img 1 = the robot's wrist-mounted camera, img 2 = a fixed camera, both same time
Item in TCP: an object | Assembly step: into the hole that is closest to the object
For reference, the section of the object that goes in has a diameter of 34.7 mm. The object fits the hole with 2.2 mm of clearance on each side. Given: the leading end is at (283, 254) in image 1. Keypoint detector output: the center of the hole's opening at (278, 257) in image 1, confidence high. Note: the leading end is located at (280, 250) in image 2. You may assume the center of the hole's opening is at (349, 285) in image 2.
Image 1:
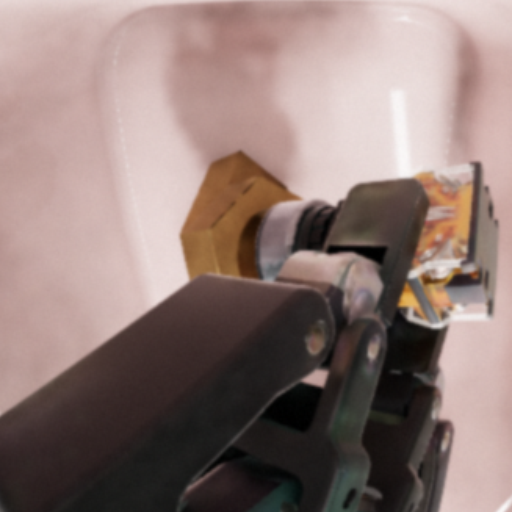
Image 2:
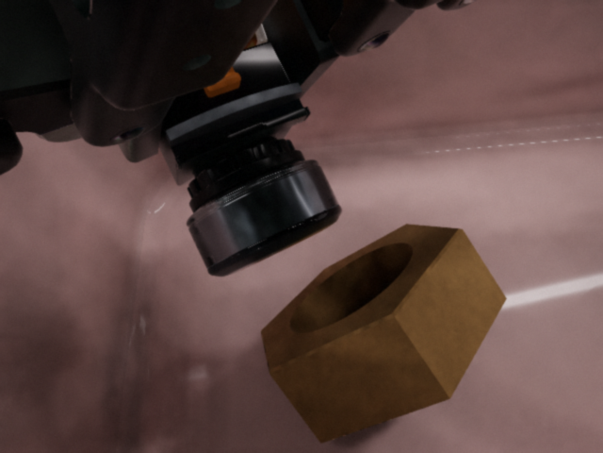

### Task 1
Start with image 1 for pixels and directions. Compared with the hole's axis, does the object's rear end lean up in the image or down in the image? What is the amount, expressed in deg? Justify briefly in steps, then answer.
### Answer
Leading end at (283, 254)
50 mm back along its center line: (429, 246)
If it were straight, that would be at (413, 238)
The difference has a component of 9.9 px down in the image
At about 3.71 px/mm, that's 9.9 / 3.71 = 2.7 mm
Its rear end leans asin(2.7 / 50) = 3° that way, so its leading end points up in the image
So: 3 degrees down
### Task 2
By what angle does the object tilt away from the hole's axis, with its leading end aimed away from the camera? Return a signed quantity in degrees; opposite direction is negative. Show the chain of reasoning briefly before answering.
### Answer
Leading end at (283, 254)
50 mm back along its center line: (429, 246)
If it were straight, that would be at (413, 238)
The difference has a component of 18.6 px away from the camera
At about 1.86 px/mm, that's 18.6 / 1.86 = 10.0 mm
Its rear end leans asin(10.0 / 50) = 12° that way, so its leading end points toward the camera
So: -12
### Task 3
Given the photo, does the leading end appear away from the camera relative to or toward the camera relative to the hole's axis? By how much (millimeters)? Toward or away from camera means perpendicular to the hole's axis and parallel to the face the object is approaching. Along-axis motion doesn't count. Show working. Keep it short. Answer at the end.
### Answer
Image 1: leading end at (283, 254), hole at (278, 257)
Image 2: leading end at (280, 250), hole at (349, 285)
Let g be the gap along the axis, d the offset away from image 1's camera, and s the offset downward in image 1
s ≈ -0.9 mm
In image 1 it looks 2.0 mm out along the axis: 0.66 g + 0.75 d = 2.0
In image 2 it looks 15.7 mm out along the axis: 0.96 g + 0.25 d - 0.16 s = 15.7
Solving: g = 20.1 mm, d = -15.0 mm
So: 15.0 mm toward
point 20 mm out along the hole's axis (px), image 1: (314, 254)
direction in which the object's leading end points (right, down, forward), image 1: [-0.83, 0.15, 0.53]
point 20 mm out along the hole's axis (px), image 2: (307, 224)
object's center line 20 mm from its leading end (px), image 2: (244, 175)
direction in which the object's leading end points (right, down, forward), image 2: [0.44, 0.90, -0.02]
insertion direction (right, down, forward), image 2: [0.56, 0.82, 0.12]
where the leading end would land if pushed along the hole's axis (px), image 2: (327, 317)
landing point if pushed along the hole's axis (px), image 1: (247, 257)
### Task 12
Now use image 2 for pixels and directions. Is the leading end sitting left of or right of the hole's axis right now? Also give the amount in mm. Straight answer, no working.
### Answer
9.2 mm left
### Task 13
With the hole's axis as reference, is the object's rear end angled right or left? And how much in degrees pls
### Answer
9 degrees right
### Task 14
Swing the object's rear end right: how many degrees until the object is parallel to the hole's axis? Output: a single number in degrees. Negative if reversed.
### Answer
-9
